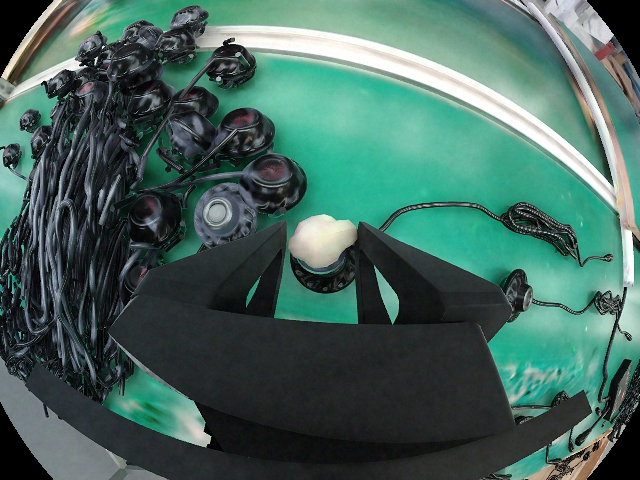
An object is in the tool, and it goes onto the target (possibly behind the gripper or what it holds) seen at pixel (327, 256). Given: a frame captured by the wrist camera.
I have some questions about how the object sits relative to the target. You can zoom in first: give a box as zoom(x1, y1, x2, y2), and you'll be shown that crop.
zoom(270, 190, 370, 290)
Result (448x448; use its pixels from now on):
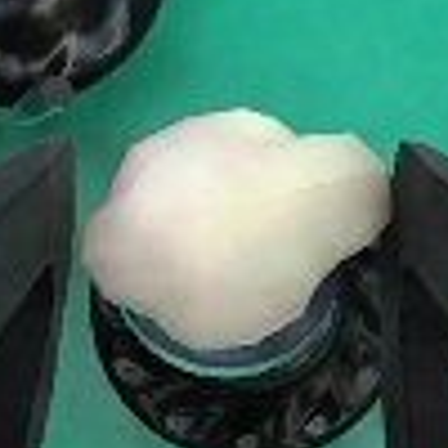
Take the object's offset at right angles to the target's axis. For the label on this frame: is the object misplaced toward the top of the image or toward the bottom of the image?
Top
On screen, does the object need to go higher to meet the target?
No
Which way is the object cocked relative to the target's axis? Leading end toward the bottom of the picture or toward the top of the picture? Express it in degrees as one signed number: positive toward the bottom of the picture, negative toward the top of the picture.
+11
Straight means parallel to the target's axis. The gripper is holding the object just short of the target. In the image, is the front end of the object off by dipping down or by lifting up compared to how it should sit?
down
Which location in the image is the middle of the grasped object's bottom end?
(225, 263)
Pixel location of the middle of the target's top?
(257, 300)
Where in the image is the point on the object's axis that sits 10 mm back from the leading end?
(228, 237)
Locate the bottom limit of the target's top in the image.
(257, 381)
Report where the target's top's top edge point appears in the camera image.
(256, 219)
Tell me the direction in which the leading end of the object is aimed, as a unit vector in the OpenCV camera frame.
[-0.03, 0.29, 0.96]
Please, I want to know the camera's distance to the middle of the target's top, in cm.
12.7 cm
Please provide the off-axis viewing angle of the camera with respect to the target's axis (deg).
4
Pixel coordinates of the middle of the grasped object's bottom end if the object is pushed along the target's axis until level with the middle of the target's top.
(222, 268)
